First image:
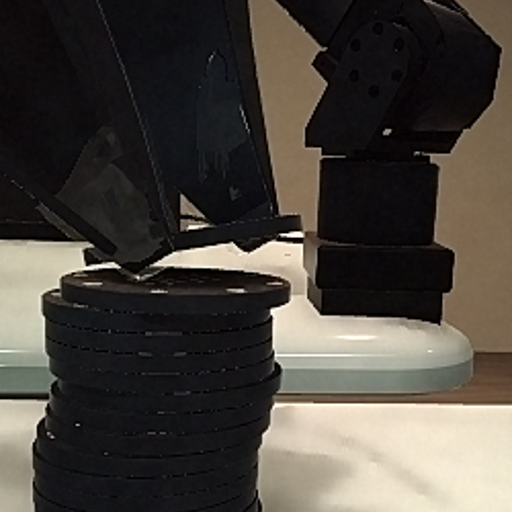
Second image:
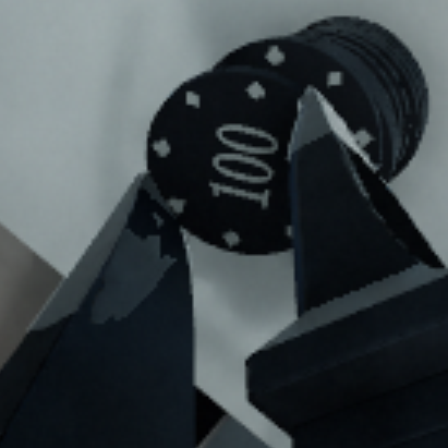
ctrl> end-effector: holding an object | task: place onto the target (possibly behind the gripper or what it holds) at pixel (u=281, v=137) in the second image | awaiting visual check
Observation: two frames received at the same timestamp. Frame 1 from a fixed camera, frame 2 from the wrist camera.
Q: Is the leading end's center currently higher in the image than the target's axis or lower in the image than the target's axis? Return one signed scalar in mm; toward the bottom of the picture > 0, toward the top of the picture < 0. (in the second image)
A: +3.5
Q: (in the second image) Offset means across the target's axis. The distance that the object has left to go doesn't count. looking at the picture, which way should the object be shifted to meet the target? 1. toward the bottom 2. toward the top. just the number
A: 2
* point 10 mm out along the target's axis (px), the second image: (265, 152)
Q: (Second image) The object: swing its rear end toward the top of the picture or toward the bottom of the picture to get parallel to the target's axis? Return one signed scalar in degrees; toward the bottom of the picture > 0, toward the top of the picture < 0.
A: -9.8
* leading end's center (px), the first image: (196, 248)
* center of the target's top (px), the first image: (178, 279)
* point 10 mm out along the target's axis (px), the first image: (179, 220)
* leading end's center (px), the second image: (246, 159)
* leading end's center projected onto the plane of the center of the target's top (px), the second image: (255, 151)
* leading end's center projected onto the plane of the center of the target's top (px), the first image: (196, 275)
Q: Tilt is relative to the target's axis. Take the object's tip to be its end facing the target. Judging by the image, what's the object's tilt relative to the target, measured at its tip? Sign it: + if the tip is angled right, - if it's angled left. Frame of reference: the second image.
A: -7.2°
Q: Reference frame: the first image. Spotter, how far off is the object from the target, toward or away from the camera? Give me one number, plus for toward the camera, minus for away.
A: -5.7 mm
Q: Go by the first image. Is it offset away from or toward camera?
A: Away
